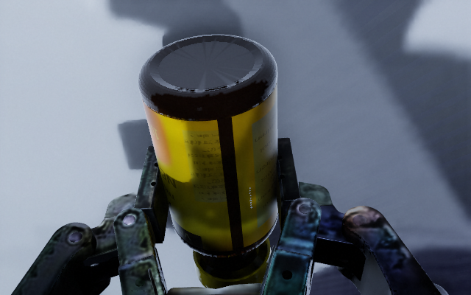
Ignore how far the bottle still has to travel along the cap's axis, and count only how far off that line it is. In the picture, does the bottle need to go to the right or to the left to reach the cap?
It needs to go to the right.
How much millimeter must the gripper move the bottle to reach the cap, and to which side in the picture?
0.8 mm to the right
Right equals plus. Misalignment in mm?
-0.8 mm
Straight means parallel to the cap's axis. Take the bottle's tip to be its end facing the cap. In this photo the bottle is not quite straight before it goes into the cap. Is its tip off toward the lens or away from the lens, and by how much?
Away from the lens, 2°
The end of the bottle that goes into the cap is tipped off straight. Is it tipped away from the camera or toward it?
away
